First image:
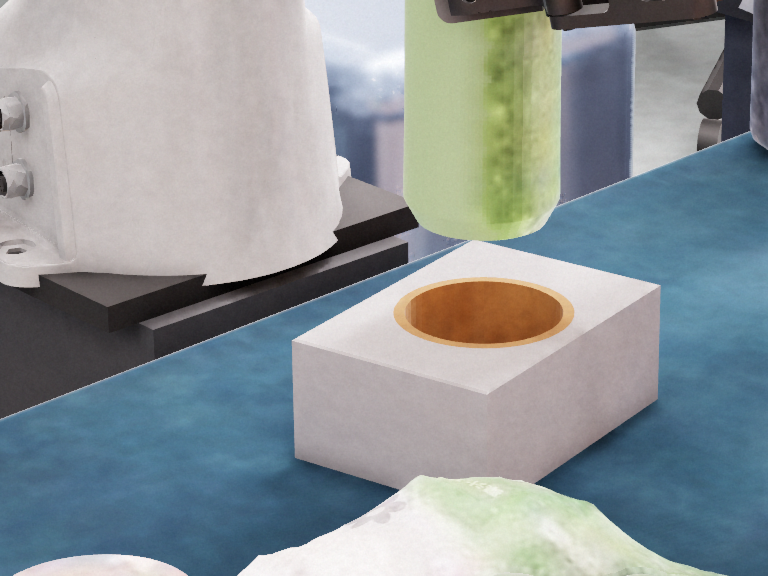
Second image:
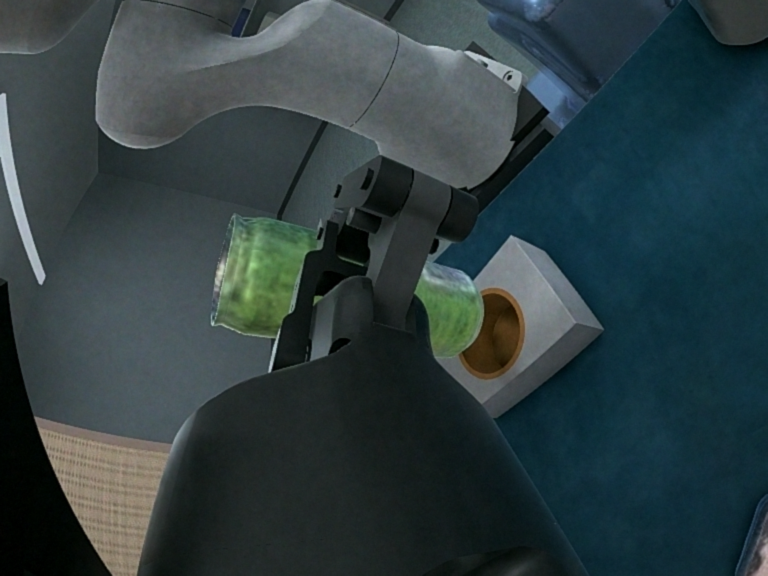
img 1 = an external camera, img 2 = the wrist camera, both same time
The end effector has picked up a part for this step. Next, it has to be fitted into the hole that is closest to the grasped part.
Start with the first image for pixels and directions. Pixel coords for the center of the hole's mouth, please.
(484, 311)
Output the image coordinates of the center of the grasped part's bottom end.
(481, 217)
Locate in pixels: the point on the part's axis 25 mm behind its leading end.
(482, 153)
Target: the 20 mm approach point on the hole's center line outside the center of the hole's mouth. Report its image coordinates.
(484, 261)
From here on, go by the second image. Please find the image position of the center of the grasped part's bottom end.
(457, 315)
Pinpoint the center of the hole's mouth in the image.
(487, 333)
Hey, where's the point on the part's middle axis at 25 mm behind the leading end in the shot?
(428, 309)
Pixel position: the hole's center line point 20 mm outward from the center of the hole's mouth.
(468, 330)
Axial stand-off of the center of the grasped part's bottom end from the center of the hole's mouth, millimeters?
33.7 mm
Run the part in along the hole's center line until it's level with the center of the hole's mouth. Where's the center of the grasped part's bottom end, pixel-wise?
(490, 321)
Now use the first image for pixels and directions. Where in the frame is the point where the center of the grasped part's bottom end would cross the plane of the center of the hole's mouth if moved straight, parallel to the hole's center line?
(481, 302)
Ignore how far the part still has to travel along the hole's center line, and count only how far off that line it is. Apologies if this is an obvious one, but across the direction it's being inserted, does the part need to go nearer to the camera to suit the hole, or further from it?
nearer
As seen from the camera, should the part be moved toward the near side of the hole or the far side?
near
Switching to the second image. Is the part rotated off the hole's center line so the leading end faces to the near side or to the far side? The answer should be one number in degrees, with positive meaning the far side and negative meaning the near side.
1
